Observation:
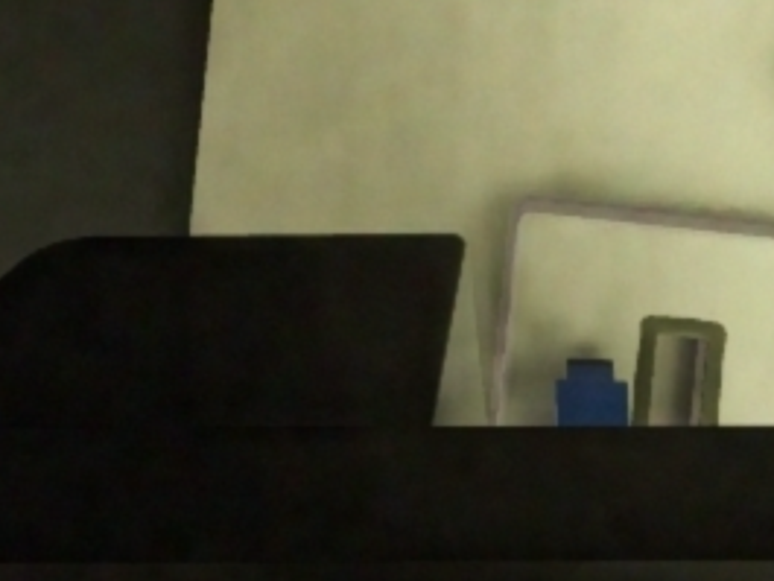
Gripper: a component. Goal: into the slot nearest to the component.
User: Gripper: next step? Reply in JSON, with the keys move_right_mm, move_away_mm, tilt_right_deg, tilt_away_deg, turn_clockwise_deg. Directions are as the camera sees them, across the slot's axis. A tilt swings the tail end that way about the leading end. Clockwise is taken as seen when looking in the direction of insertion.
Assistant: {"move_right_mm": 12.7, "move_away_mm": -0.6, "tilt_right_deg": 0, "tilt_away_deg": -6, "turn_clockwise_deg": 5}
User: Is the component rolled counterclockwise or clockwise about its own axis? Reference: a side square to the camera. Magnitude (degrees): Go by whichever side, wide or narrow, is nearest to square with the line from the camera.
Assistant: 4 degrees clockwise
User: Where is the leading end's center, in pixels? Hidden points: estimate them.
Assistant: (588, 421)
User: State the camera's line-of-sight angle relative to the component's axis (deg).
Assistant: 27
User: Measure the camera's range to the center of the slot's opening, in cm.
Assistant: 18.0 cm
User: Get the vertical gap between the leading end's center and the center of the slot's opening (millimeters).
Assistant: 1.2
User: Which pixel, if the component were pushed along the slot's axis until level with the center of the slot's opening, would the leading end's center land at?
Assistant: (588, 418)
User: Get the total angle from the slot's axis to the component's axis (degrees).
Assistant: 6
